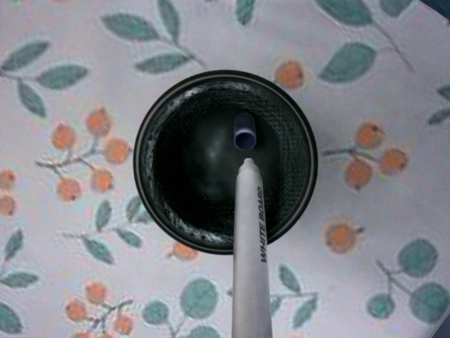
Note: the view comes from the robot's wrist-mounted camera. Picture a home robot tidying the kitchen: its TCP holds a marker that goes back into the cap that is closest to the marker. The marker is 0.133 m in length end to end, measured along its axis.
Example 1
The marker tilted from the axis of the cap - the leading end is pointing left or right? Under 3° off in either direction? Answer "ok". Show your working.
Leading end at (248, 157)
50 mm back along its center line: (249, 207)
If it were straight, that would be at (251, 211)
The difference has a component of 1.4 px left
At about 1.91 px/mm, that's 1.4 / 1.91 = 0.7 mm
Its tail end leans asin(0.7 / 50) = 1° that way, so its leading end points right
So: ok
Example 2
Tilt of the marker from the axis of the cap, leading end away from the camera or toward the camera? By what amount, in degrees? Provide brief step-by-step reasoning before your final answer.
If it were straight, the marker would be seen about 35° from end-on
It's seen about 32° from end-on
Its tail end leans 35 - 32 = 3° toward the camera, so its leading end points away from the camera
So: 3° away
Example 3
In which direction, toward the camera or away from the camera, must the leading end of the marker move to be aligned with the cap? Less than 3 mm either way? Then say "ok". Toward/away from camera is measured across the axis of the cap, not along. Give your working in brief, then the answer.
Leading end at (248, 157), cap at (245, 141)
Gap along the axis ≈ 16.9 mm
Pushed straight in, it lands at (248, 143)
Its miss has a component of 2.3 px away from the camera
Scale that way ≈ 1.21 px/mm
Offset = 2.3 / 1.21 = 1.9 mm
So: ok
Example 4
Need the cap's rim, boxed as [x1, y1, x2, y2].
[235, 132, 254, 149]
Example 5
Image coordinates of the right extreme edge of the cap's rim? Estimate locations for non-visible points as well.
(254, 140)
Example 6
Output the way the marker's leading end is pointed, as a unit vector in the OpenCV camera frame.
[0.05, -0.56, 0.82]
